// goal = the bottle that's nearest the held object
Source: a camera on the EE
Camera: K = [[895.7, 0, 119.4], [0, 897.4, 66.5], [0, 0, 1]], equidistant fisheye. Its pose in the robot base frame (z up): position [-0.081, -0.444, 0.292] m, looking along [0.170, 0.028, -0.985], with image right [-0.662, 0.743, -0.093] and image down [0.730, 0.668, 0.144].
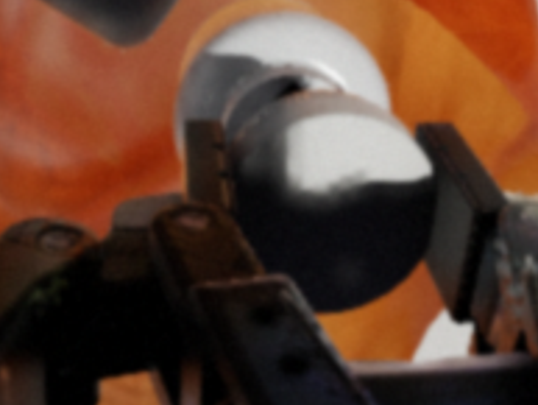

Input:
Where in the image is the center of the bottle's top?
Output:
[292, 145]

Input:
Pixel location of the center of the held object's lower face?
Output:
[316, 180]

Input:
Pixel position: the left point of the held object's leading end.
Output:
[221, 181]

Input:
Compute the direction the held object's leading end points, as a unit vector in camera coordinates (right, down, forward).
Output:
[0.04, -0.30, 0.95]

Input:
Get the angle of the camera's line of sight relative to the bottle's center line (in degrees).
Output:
14°

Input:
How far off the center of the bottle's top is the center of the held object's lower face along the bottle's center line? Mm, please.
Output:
Unclear when looking along the axis: probably 24 to 46 mm. A look from the side would settle it.

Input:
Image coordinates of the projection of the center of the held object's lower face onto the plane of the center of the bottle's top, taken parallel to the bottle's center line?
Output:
[299, 141]

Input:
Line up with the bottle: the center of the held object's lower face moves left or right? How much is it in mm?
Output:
left, 1.5 mm

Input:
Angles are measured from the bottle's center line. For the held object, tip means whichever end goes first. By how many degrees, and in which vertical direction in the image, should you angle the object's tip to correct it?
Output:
9° down

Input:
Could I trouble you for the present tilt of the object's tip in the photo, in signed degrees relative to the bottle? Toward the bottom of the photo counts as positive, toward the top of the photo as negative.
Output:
-9°

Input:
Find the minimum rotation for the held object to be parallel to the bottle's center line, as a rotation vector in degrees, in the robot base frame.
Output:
[8, -5, 0]

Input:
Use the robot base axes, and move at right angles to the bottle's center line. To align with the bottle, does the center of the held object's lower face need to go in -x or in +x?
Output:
+x

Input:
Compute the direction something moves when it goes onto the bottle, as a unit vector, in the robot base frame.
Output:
[0.00, 0.00, -1.00]
